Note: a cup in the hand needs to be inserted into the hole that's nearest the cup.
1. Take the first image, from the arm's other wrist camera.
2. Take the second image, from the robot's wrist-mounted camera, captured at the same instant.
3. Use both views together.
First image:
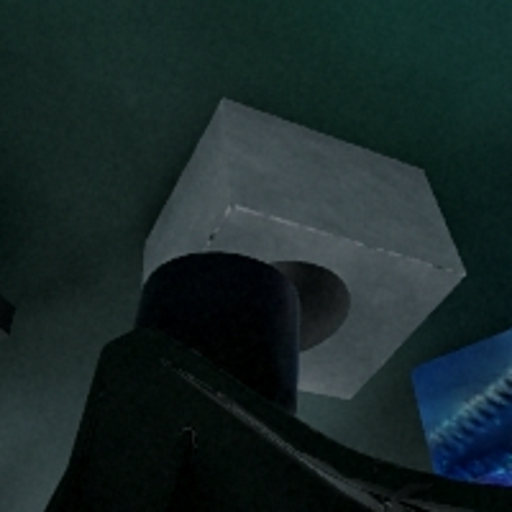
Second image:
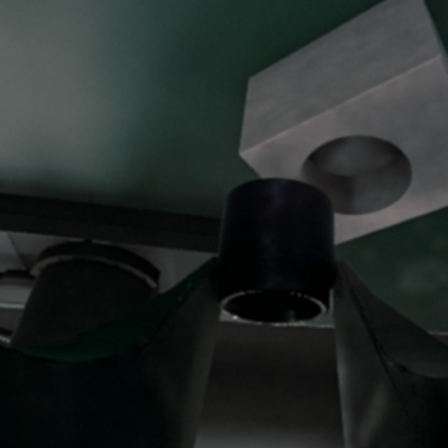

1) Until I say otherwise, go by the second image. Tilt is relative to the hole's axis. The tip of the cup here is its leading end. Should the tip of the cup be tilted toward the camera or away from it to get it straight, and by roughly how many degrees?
Away from the camera, 10°
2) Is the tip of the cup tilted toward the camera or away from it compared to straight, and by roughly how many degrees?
Toward the camera, 10°
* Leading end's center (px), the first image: (221, 300)
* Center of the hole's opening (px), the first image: (278, 312)
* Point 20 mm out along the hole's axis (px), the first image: (286, 376)
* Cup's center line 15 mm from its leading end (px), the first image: (213, 357)
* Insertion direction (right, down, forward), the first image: [-0.12, -0.62, 0.78]
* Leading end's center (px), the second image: (279, 207)
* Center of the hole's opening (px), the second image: (355, 178)
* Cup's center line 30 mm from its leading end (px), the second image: (275, 290)
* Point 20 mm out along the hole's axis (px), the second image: (359, 222)
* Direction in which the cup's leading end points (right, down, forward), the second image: [0.03, -0.87, 0.50]
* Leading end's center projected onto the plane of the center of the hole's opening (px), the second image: (280, 181)
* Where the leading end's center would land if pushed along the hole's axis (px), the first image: (219, 260)
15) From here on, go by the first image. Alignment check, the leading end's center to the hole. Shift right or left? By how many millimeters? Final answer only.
Right, 14 mm
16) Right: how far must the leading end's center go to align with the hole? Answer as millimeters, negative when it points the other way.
14
